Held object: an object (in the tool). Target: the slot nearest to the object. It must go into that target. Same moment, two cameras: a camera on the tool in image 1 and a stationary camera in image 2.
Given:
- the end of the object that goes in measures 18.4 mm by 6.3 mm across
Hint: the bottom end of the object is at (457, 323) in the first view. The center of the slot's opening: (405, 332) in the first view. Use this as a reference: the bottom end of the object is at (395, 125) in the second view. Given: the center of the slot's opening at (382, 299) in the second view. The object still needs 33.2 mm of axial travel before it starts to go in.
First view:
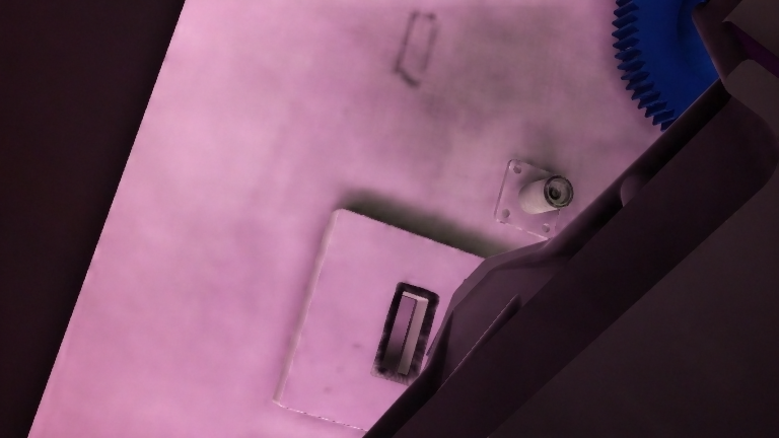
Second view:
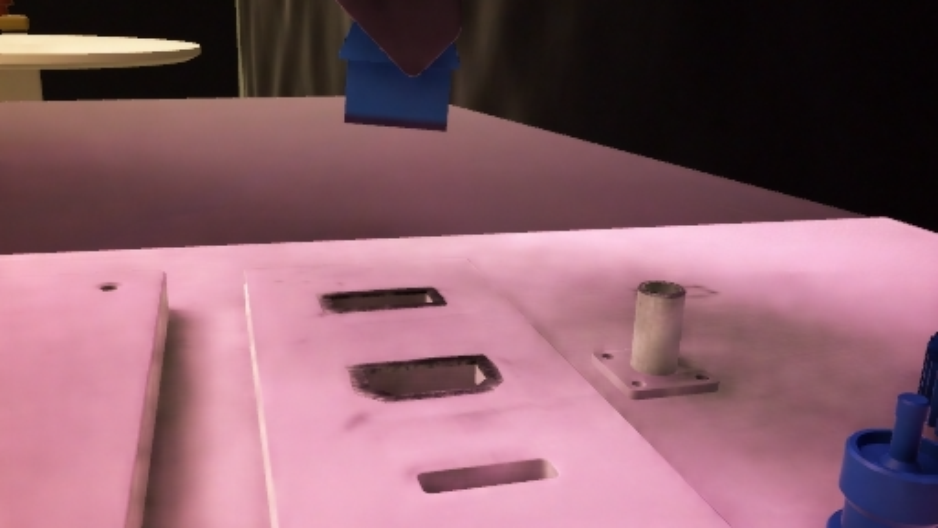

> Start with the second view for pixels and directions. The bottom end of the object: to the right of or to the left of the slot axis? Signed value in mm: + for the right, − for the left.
2.3

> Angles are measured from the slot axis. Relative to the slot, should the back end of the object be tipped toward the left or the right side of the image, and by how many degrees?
Toward the left side, 3 degrees

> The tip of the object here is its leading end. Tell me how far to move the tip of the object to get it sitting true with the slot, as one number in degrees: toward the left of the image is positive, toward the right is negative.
-3°

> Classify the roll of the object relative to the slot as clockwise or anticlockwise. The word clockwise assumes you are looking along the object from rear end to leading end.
clockwise

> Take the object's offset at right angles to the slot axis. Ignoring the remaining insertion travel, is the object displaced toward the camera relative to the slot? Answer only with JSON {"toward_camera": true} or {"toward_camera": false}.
{"toward_camera": false}

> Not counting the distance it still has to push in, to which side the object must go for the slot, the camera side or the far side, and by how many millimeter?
To the camera side, 1.4 mm.

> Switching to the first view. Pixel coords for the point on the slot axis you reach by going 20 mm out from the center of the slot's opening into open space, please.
(435, 335)

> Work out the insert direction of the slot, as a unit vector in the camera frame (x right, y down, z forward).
[-0.31, 0.09, 0.95]

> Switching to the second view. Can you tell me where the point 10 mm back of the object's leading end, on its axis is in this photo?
(399, 69)

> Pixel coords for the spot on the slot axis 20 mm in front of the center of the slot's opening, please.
(382, 197)

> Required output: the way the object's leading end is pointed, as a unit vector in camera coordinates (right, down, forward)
[-0.09, 0.96, 0.26]

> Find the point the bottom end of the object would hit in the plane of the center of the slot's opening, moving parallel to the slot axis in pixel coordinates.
(394, 296)

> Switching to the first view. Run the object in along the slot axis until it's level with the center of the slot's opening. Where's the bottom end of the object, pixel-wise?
(405, 321)
